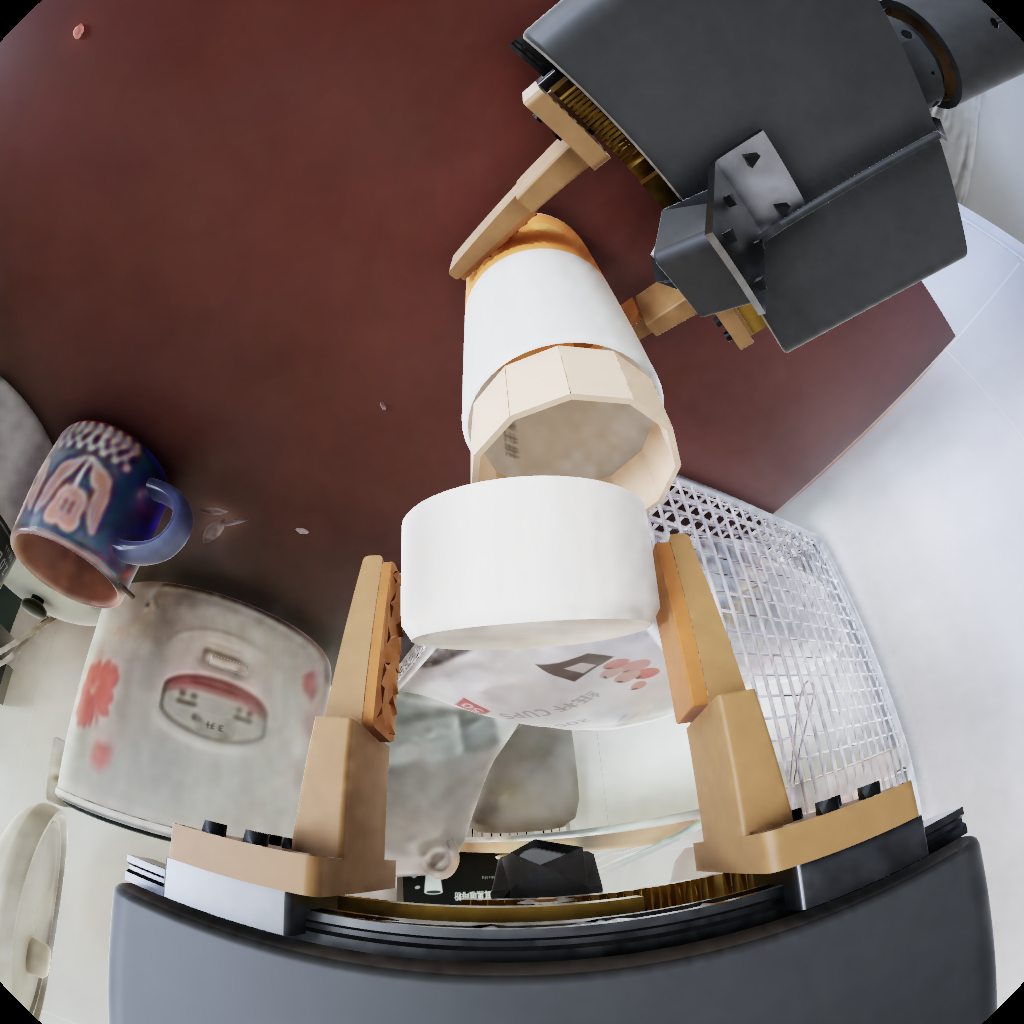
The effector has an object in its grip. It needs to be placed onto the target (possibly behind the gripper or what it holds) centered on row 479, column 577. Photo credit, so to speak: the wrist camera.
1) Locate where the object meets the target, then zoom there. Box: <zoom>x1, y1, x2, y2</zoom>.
<zoom>190, 200, 720, 730</zoom>
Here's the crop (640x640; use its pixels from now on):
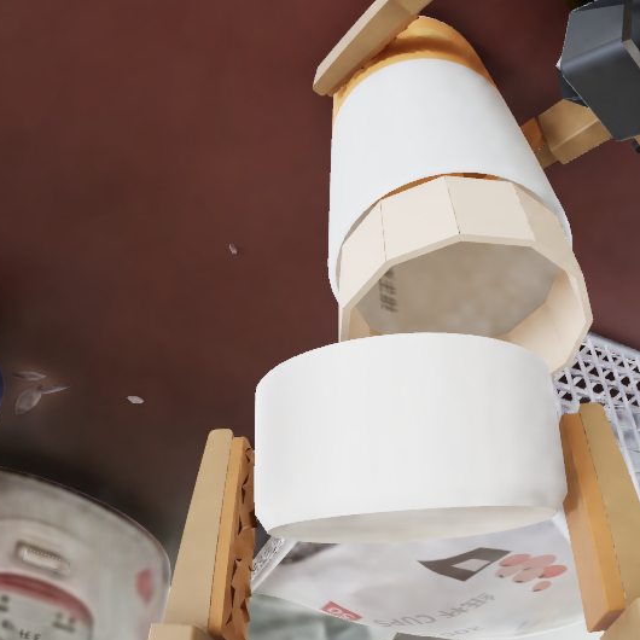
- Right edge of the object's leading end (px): [549, 381]
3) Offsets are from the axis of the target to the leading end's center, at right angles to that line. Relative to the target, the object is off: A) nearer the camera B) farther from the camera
B
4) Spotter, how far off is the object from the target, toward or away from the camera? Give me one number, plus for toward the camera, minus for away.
-2 mm
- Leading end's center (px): [403, 396]
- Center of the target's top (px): [468, 337]
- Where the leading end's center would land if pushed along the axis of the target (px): [399, 354]
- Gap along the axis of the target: 10 mm
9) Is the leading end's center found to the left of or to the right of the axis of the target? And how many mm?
Left, 13 mm
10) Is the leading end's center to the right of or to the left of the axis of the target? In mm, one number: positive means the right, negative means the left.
-13
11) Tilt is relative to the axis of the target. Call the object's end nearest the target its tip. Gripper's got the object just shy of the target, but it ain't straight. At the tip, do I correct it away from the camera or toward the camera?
Away
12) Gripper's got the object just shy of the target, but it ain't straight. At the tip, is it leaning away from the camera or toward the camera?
Toward
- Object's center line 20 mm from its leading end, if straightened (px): [413, 498]
